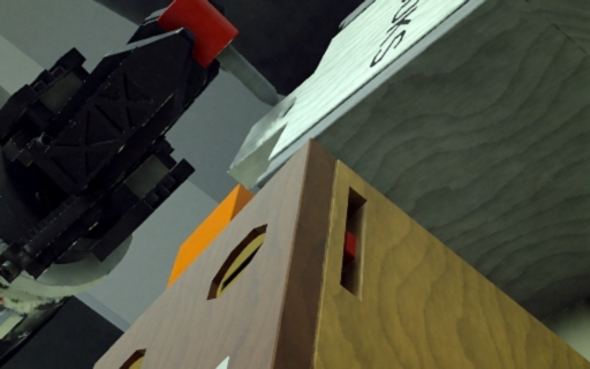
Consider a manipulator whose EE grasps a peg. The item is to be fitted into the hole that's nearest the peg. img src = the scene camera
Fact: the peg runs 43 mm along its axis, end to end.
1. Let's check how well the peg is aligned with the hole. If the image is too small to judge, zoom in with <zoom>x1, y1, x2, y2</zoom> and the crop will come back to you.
<zoom>170, 0, 320, 150</zoom>
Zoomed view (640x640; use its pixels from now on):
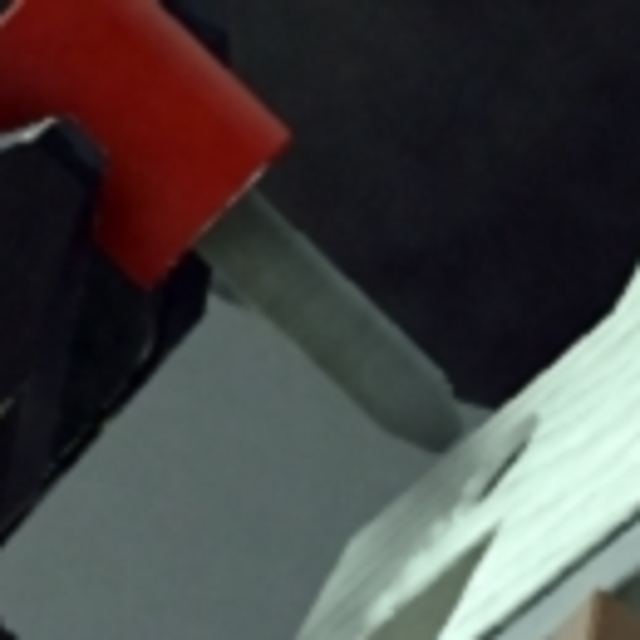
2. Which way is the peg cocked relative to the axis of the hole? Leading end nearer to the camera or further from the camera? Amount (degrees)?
nearer, 7°
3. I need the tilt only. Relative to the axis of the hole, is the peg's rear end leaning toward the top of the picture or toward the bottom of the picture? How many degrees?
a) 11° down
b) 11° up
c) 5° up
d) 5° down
c
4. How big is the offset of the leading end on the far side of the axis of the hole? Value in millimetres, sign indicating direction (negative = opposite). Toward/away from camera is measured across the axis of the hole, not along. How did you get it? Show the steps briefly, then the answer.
Leading end at (453, 441), hole at (496, 466)
Gap along the axis ≈ 1.6 mm
Pushed straight in, it lands at (470, 455)
Its miss has a component of 26.6 px further from the camera
Scale that way ≈ 2.62 px/mm
Offset = 26.6 / 2.62 = 10.2 mm
Answer: 10.2
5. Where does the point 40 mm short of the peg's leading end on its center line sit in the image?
(45, 45)
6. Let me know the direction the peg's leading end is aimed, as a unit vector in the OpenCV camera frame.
[0.72, 0.69, 0.11]
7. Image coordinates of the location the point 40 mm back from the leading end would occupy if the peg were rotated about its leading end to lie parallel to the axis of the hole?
(11, 85)
